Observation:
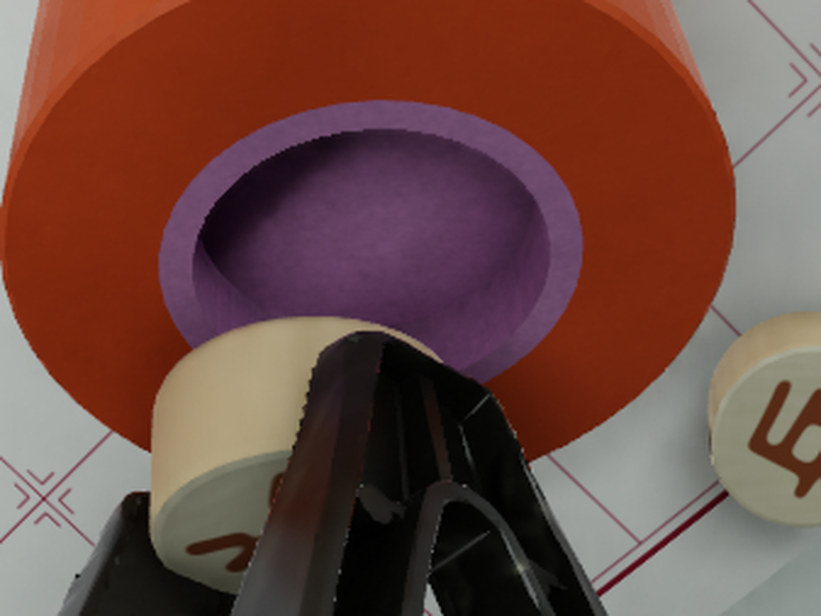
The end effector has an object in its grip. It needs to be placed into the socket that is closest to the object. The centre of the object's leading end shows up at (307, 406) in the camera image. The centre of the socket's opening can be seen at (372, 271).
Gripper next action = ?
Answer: Swing the object's rear end 6° toward the viewer, pivoting on its leading end. Shift the object 6 mm to the right and 11 mm toward the viewer. Then push it straight in.
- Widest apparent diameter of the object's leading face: 307 px
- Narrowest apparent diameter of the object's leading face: 179 px
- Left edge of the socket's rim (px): (193, 283)
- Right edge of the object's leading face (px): (461, 396)
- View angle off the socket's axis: 44°
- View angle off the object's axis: 54°
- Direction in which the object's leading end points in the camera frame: [-0.05, -0.73, 0.68]
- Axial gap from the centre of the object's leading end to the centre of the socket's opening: 3 mm
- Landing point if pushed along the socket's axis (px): (305, 377)
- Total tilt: 6°
